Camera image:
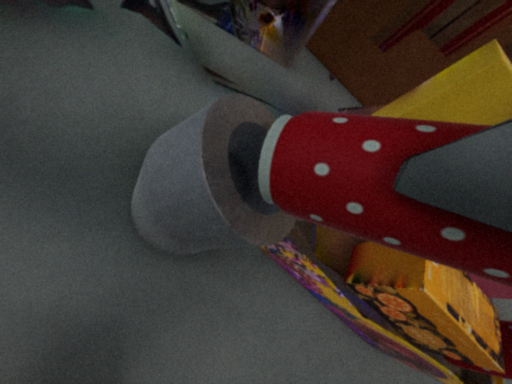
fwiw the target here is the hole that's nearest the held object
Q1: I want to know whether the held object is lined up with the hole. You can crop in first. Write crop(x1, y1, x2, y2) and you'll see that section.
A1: crop(130, 0, 420, 290)
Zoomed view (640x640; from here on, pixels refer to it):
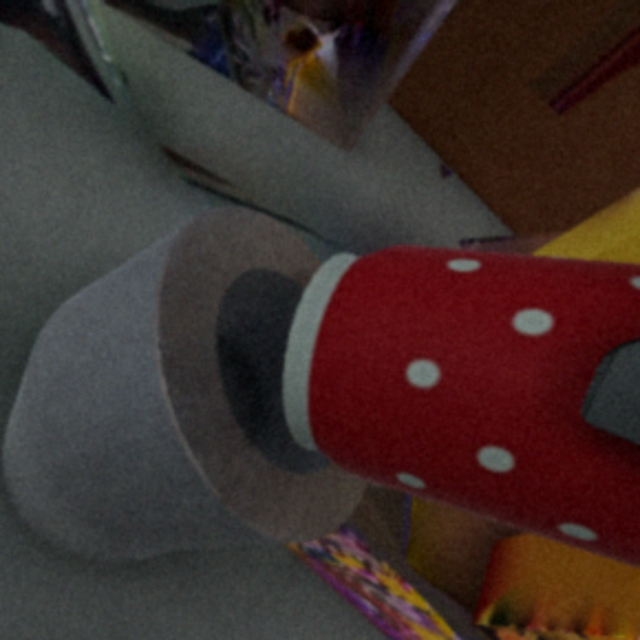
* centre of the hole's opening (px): x=292, y=370
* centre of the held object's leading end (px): x=333, y=355
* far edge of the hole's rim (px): x=341, y=354
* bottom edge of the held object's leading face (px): x=323, y=445
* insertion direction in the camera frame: [-0.77, 0.19, 0.61]
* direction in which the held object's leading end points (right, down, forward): [-0.84, -0.24, 0.48]
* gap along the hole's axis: 14 mm
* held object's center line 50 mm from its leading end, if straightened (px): x=536, y=289
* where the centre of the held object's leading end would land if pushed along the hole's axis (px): x=293, y=368

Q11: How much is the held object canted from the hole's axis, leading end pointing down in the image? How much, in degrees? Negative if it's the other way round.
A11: -26

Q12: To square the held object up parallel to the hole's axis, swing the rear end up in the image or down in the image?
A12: up

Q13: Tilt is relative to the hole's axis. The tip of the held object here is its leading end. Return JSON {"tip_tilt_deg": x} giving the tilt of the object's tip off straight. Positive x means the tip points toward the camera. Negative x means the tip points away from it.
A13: {"tip_tilt_deg": 2}
